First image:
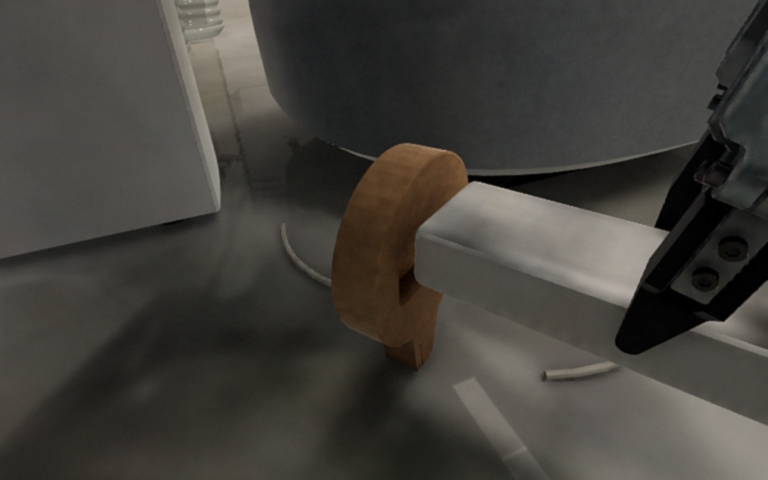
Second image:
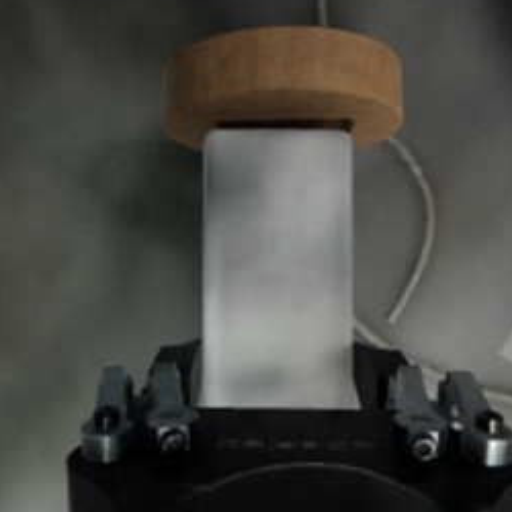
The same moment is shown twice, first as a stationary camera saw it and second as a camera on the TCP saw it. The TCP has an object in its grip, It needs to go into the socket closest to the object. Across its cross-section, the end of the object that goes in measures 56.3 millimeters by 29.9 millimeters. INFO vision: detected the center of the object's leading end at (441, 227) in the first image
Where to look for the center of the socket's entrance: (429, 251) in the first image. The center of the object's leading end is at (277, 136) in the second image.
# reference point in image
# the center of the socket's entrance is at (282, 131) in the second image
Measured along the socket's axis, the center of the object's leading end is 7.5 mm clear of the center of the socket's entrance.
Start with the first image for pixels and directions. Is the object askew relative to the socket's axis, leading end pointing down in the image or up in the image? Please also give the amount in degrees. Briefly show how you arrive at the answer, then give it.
Leading end at (441, 227)
50 mm back along its center line: (552, 263)
If it were straight, that would be at (553, 259)
The difference has a component of 3.8 px down in the image
At about 2.47 px/mm, that's 3.8 / 2.47 = 1.5 mm
Its back end leans asin(1.5 / 50) = 2° that way, so its leading end points up in the image
Final answer: 2° up
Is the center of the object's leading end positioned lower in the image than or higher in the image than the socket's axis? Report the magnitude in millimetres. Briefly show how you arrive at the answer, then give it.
Leading end at (441, 227), socket at (429, 251)
Gap along the axis ≈ 7.5 mm
Pushed straight in, it lands at (427, 223)
Its miss has a component of 26.8 px up in the image
Scale that way ≈ 2.08 px/mm
Offset = 26.8 / 2.08 = 12.9 mm
Final answer: 12.9 mm higher
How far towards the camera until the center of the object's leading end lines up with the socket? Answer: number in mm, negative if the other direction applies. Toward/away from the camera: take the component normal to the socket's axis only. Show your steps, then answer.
The first image: leading end at (441, 227), socket at (429, 251)
The second image: leading end at (277, 136), socket at (282, 131)
Let g be the gap along the axis, d the offset away from the first image's camera, and s the offset downward in the first image
s ≈ -12.9 mm
In the first image it looks 2.1 mm out along the axis: 0.93 g + 0.36 d + 0.01 s = 2.1
In the second image it looks -2.0 mm across the axis (right is positive): 0.78 d - 0.63 s = -2.0
Solving: g = 7.4 mm, d = -13.0 mm
Final answer: -13.0
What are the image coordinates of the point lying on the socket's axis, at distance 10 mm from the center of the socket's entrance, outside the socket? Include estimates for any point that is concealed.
(447, 257)
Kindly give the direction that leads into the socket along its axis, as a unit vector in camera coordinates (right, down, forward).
[-0.84, -0.28, 0.46]
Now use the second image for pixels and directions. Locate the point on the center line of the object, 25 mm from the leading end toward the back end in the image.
(277, 200)
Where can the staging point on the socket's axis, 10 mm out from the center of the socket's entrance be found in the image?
(282, 154)
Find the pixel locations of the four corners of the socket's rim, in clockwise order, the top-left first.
(209, 121), (357, 117), (346, 140), (216, 142)
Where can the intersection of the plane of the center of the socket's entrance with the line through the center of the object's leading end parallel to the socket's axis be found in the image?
(277, 118)
